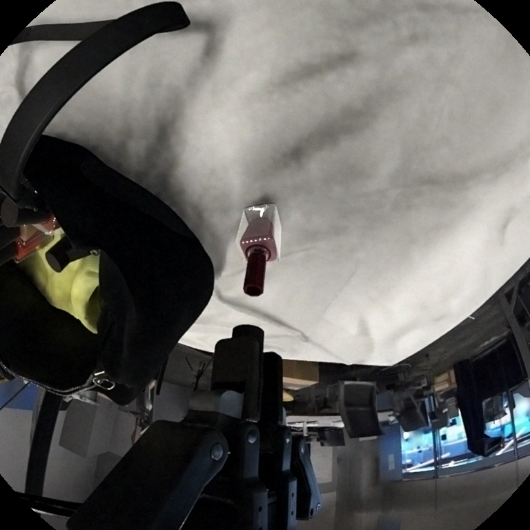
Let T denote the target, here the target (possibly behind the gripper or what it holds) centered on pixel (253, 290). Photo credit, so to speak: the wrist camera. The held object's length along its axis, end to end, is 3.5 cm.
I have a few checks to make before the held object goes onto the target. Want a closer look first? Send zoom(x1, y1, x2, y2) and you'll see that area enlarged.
zoom(210, 240, 310, 340)
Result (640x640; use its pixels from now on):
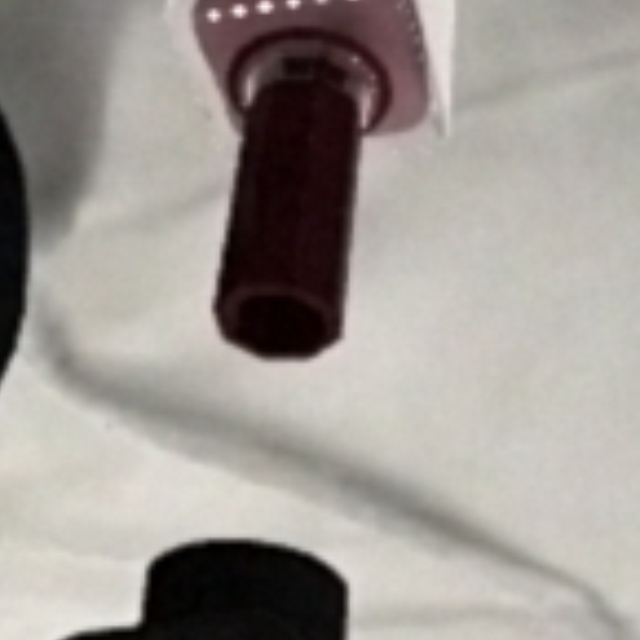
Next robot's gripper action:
Shift the held object 3 mm away from the viewer. Then slide it straight on.
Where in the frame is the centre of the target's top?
(277, 324)
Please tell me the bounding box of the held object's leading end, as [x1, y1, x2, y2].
[145, 536, 349, 626]
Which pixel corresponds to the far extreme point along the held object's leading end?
(241, 625)
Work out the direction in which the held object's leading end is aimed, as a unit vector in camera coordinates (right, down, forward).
[0.04, -0.74, 0.67]
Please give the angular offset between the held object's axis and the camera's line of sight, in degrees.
64 degrees
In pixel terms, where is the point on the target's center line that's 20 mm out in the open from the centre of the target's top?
(253, 506)
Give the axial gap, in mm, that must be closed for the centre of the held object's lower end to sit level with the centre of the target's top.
29 mm
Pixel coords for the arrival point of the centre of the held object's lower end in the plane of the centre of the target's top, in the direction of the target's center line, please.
(282, 305)
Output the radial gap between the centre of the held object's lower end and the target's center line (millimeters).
3 mm
